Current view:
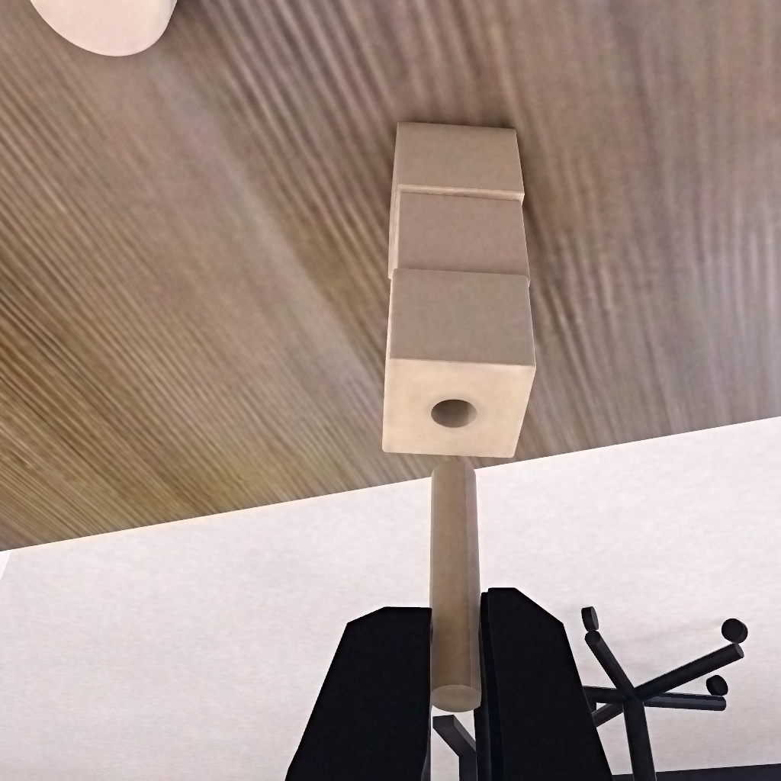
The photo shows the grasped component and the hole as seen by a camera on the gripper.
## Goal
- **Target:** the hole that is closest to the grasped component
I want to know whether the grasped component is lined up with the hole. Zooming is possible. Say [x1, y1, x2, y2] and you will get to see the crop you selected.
[240, 380, 580, 720]
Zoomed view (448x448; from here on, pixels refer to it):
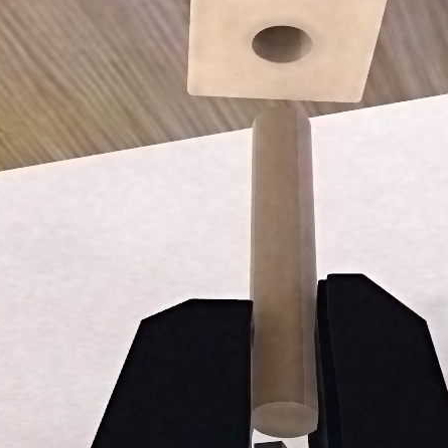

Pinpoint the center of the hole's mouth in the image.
(282, 45)

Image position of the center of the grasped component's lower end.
(281, 125)

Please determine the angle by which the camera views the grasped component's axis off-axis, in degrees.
47.2 deg

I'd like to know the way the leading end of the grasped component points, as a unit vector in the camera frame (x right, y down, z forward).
[0.05, -0.66, 0.75]

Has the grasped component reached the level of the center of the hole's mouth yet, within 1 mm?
No

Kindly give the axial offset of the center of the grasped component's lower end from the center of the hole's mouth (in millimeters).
15 mm

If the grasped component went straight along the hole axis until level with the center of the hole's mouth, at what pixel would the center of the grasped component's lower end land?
(279, 44)

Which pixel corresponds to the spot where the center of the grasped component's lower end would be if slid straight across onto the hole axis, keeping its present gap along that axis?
(284, 126)

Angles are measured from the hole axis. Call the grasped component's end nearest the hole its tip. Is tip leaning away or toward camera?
away

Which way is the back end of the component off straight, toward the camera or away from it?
Toward the camera, by 8.6°.

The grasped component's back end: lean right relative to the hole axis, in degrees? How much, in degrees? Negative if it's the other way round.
-0.8

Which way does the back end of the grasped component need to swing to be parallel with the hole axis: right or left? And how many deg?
Right, 0.8 deg
